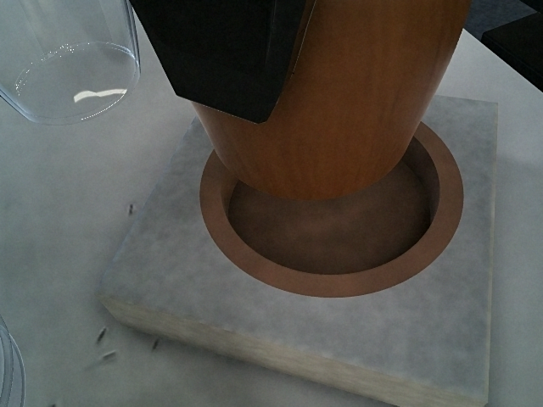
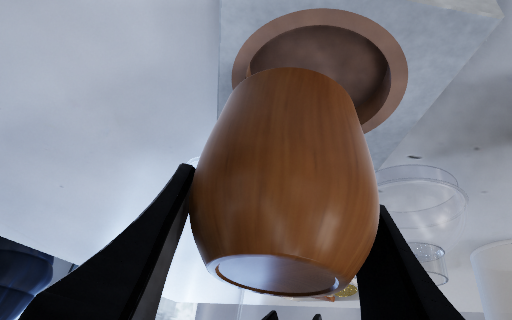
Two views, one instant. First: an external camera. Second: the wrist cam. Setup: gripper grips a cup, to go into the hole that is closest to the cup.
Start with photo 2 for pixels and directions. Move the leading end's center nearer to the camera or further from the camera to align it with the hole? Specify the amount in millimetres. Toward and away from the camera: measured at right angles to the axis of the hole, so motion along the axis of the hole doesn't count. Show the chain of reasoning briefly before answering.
Photo 2: leading end at (288, 119), hole at (314, 91)
Photo 1: leading end at (309, 122), hole at (327, 178)
Let g be the gap along the axis, d the offset away from photo 2's camera, and s the offset to the right in photo 2
s ≈ -11.9 mm
In photo 2 it looks 14.2 mm out along the axis: 0.66 g + 0.75 d + 0.04 s = 14.2
In photo 1 it looks -6.3 mm across the axis (right is positive): -1.0 d - 0.04 s = -6.3
Solving: g = 14.5 mm, d = 6.8 mm
So: 6.8 mm nearer
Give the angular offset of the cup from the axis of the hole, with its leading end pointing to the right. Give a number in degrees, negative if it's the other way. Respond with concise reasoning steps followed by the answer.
Leading end at (288, 119)
50 mm back along its center line: (281, 205)
If it were straight, that would be at (278, 206)
The difference has a component of 3.2 px to the right
At about 2.4 px/mm, that's 3.2 / 2.4 = 1.3 mm
Its back end leans asin(1.3 / 50) = 1° that way, so its leading end points to the left
So: -1
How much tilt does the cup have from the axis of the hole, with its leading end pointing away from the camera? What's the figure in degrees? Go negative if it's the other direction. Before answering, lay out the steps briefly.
Leading end at (288, 119)
50 mm back along its center line: (281, 205)
If it were straight, that would be at (278, 206)
The difference has a component of 0.9 px nearer to the camera
At about 1.11 px/mm, that's 0.9 / 1.11 = 0.8 mm
Its back end leans asin(0.8 / 50) = 1° that way, so its leading end points further from the camera
So: 1
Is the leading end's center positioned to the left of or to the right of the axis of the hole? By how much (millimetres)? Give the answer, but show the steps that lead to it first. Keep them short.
Leading end at (288, 119), hole at (314, 91)
Gap along the axis ≈ 14.5 mm
Pushed straight in, it lands at (291, 99)
Its miss has a component of 22.8 px to the left
Scale that way ≈ 1.91 px/mm
Offset = 22.8 / 1.91 = 11.9 mm
So: 11.9 mm left
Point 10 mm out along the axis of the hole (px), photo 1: (327, 158)
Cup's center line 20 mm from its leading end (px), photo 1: (309, 73)
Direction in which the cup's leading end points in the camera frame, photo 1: [0.07, 0.58, 0.81]
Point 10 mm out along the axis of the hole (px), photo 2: (313, 104)
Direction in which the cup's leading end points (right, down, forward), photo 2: [0.12, -0.80, 0.59]
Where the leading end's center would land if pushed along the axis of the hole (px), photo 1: (310, 152)
